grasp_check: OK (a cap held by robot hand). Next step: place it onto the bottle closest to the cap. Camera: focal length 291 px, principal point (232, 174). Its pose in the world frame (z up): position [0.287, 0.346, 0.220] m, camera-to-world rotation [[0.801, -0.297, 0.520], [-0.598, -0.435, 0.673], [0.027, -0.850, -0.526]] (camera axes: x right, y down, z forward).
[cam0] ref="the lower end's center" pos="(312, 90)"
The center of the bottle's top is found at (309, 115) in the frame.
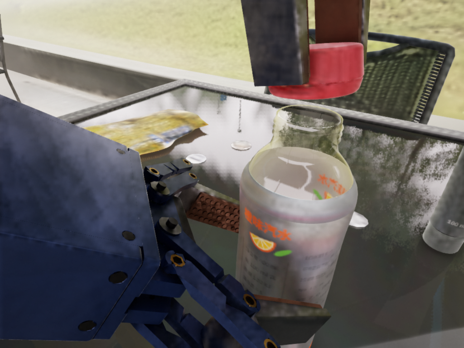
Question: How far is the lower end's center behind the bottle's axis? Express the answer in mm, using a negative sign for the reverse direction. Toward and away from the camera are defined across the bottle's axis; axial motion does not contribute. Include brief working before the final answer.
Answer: Lower end at (312, 90), bottle at (309, 115)
Gap along the axis ≈ 11.0 mm
Pushed straight on, it lands at (308, 115)
Its miss has a component of 0.1 px away from the viewer
Scale that way ≈ 0.75 px/mm
Offset = 0.1 / 0.75 = 0.1 mm
Answer: 0.1
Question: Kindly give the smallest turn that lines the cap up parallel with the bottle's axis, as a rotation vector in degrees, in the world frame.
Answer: [9, 2, 0]
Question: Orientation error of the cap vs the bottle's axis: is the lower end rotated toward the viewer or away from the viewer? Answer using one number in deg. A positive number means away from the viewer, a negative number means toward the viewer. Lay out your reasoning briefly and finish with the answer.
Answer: If it were straight, the cap would be seen about 75° from end-on
It's seen about 79° from end-on
Its back end leans 79 - 75 = 4° away from the viewer, so its lower end points toward the viewer
Answer: -4
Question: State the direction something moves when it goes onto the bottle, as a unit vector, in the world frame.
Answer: [0.00, 0.00, -1.00]
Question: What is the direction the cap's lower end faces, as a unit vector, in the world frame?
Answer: [0.03, -0.15, -0.99]
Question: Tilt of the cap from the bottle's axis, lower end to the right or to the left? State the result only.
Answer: right
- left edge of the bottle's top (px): (276, 111)
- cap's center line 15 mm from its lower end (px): (314, 53)
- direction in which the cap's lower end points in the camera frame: [0.08, 0.90, 0.43]
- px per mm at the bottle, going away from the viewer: 0.7
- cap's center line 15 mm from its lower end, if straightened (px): (319, 54)
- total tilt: 9°
